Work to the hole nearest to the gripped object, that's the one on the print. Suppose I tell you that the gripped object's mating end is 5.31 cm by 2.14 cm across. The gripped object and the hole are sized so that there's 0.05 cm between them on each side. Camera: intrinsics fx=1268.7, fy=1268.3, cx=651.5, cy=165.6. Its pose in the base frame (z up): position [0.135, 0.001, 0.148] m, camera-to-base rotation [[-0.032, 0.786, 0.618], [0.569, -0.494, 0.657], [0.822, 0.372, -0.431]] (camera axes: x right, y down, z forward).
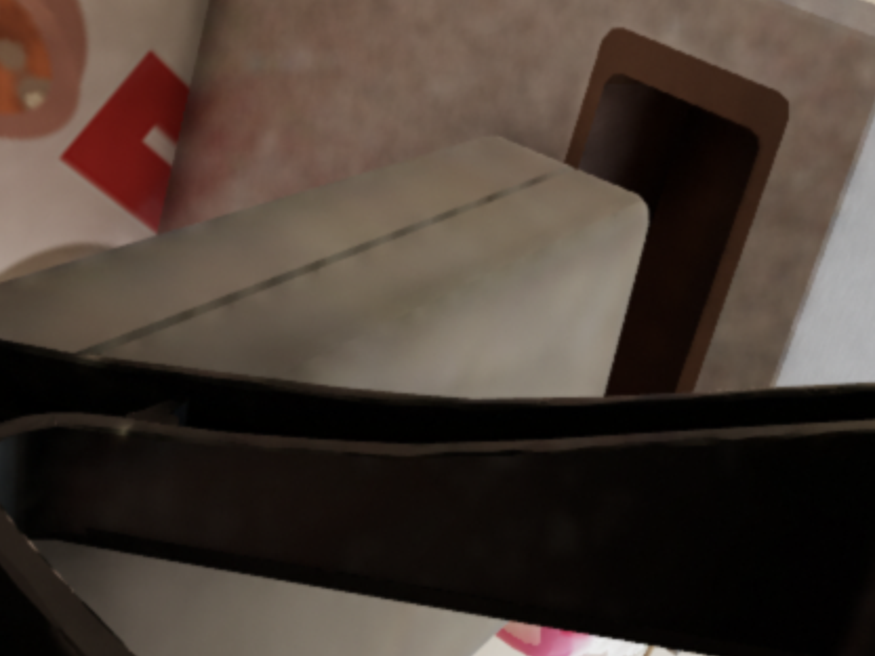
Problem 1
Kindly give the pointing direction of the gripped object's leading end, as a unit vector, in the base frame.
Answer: [0.37, 0.92, -0.09]
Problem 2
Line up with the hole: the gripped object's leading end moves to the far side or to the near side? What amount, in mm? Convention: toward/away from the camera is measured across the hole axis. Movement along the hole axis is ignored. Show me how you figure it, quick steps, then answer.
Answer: Leading end at (533, 358), hole at (618, 302)
Gap along the axis ≈ 12.5 mm
Pushed straight in, it lands at (589, 339)
Its miss has a component of 38.8 px to the far side
Scale that way ≈ 6.63 px/mm
Offset = 38.8 / 6.63 = 5.9 mm
Final answer: 5.9 mm to the near side
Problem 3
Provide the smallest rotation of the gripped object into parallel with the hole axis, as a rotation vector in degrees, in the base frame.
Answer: [5, -3, -6]
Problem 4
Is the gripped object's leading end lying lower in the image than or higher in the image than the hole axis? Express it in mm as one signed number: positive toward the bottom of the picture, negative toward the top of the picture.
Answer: 3.3
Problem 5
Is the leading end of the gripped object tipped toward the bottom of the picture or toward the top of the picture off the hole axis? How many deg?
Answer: 8 degrees up
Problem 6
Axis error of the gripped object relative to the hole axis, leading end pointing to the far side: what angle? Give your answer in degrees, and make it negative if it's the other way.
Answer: 0
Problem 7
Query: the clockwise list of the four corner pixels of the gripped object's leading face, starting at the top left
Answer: (502, 137), (659, 203), (563, 567), (425, 492)
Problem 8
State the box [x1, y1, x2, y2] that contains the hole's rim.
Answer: [491, 68, 764, 531]
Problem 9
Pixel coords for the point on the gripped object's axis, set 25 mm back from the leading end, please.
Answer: (406, 440)
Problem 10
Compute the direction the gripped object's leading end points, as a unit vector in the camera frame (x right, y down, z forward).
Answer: [0.44, -0.20, 0.88]
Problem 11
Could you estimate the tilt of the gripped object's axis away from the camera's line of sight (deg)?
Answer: 38
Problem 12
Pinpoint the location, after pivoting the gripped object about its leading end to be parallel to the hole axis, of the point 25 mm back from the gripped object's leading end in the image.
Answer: (394, 407)
